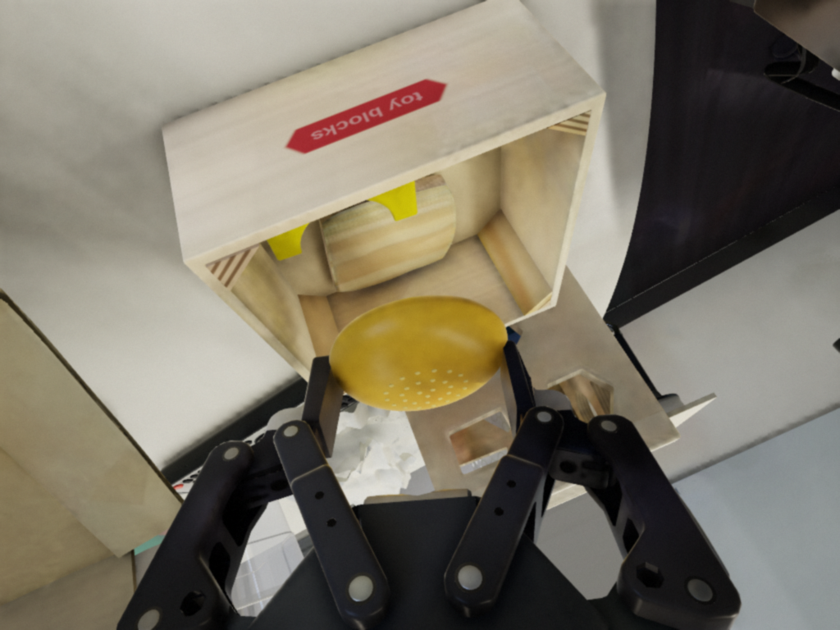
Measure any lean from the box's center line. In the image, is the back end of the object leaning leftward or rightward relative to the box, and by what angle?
Leftward, 11°
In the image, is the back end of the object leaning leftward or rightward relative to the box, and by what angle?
Leftward, 11°
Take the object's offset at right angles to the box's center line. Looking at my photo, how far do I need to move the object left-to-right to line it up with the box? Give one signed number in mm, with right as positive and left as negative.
+13.0 mm
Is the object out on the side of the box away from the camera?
Yes
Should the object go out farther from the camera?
No
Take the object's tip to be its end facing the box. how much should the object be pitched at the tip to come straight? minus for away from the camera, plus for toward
+6°
